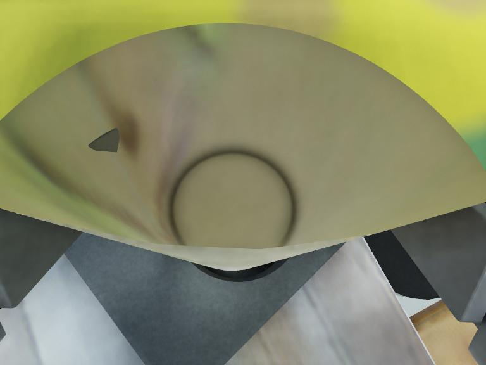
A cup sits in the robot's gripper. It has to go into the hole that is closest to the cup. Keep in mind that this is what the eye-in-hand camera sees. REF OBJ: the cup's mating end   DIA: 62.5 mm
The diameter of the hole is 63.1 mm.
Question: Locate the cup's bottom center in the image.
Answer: (232, 204)

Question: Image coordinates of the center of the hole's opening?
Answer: (238, 212)

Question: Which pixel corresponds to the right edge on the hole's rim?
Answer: (303, 213)

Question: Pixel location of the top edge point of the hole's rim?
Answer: (238, 151)

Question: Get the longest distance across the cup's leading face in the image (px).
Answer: 127 px

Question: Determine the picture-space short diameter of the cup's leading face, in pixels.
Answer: 119 px

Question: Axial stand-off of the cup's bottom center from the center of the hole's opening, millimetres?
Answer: Hard to tell from nearly end-on: about 11 to 26 mm. A look from the side would help.

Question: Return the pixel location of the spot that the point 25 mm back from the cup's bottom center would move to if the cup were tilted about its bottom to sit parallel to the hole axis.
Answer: (232, 190)

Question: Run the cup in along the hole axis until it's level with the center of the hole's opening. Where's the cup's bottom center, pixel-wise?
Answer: (232, 211)

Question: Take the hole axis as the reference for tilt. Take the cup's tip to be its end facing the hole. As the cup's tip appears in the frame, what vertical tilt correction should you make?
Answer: Tip tilted up

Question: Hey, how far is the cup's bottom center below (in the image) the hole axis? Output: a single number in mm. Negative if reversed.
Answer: 0

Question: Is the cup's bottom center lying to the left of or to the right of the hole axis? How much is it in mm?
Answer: left, 3 mm
